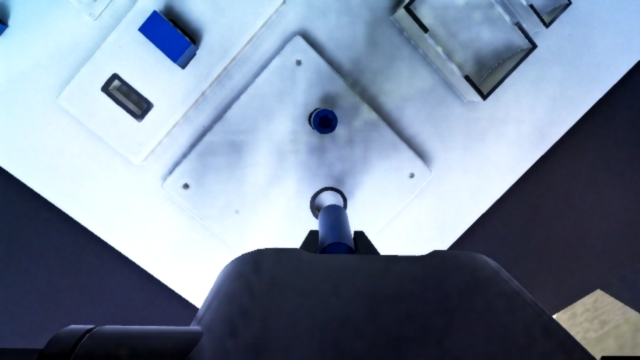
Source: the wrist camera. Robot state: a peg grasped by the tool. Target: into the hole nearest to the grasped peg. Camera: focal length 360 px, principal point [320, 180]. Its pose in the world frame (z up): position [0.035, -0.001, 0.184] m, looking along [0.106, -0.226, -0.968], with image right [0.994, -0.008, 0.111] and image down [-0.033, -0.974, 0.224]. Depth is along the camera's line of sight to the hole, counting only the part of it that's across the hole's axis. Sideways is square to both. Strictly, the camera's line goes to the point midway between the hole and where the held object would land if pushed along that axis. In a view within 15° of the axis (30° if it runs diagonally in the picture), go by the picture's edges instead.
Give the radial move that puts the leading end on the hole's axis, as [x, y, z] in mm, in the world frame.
[-0.3, 3.0, 0.0]
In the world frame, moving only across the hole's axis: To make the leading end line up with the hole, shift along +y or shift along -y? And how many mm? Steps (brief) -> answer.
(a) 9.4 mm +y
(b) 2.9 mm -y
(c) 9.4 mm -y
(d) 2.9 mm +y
Move right ≈ 0.9 mm, along [0.92, 0.40, 0.00]
Move to the far side ≈ -2.8 mm, along [0.40, -0.92, 0.00]
y: 0.9 × 0.4 + -2.8 × -0.92 = 2.9 mm
Answer: d
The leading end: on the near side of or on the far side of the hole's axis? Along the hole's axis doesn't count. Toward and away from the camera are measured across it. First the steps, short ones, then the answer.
Leading end at [333, 217], hole at [329, 205]
Gap along the axis ≈ 14.2 mm
Pushed straight in, it lands at [329, 210]
Its miss has a component of 4.6 px to the far side
Scale that way ≈ 1.64 px/mm
Offset = 4.6 / 1.64 = 2.8 mm
Answer: far side
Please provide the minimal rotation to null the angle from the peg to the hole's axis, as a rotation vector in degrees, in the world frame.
[-1, 7, 0]
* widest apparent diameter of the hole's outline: 30 px
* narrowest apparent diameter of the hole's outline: 28 px
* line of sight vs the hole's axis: 19°
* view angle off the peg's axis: 20°
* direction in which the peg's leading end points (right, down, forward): [0.00, -0.25, 0.97]
